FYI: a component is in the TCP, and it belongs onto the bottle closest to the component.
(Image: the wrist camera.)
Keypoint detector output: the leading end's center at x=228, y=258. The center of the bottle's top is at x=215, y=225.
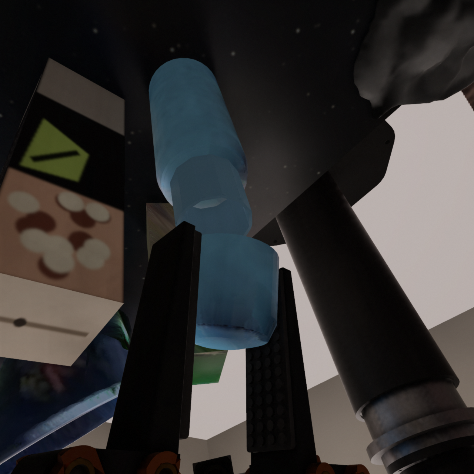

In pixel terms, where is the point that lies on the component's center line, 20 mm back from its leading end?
x=223, y=308

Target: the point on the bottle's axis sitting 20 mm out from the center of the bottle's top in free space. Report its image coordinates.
x=223, y=261

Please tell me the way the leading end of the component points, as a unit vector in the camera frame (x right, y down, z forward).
[0.07, -0.87, 0.48]

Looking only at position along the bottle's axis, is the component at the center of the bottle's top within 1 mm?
no

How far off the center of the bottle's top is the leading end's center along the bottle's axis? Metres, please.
0.0202 m

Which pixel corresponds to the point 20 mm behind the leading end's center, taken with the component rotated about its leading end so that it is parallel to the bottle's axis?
x=238, y=300

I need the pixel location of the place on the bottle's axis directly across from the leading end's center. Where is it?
x=223, y=261

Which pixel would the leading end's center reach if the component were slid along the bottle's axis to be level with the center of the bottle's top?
x=219, y=222

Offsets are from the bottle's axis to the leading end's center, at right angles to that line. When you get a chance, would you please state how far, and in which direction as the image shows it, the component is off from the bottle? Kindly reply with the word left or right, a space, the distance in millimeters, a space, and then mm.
right 2.1 mm

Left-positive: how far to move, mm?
2.1 mm

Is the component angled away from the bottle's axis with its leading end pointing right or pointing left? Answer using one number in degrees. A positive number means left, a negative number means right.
-17

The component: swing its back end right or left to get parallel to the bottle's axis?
right

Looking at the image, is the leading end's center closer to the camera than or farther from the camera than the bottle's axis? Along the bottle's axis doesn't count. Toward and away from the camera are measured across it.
closer

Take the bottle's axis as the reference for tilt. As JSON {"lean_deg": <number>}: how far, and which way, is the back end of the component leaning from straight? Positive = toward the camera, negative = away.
{"lean_deg": -14}
